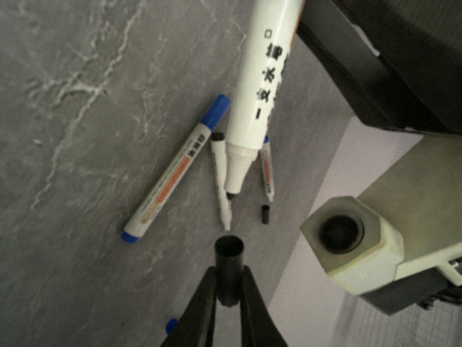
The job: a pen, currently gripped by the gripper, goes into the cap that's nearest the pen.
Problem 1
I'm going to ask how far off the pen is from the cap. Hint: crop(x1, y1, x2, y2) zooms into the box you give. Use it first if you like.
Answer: crop(140, 130, 290, 280)
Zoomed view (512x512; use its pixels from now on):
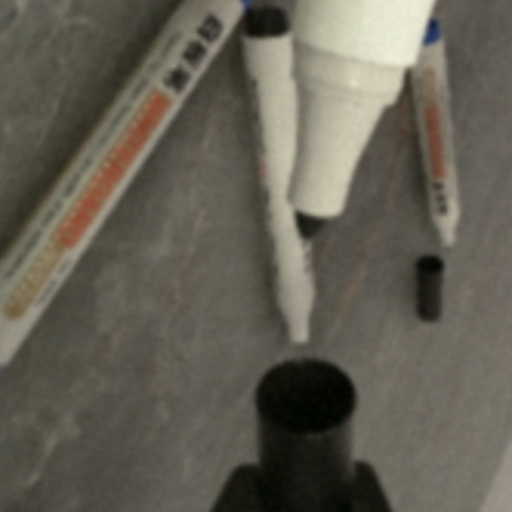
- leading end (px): (305, 238)
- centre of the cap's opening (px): (305, 393)
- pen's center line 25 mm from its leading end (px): (355, 36)

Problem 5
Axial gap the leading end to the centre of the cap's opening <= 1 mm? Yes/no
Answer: no
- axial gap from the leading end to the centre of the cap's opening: 24.3 mm
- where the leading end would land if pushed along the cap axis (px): (305, 393)

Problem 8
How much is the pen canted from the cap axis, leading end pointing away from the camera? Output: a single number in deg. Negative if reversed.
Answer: -0.2
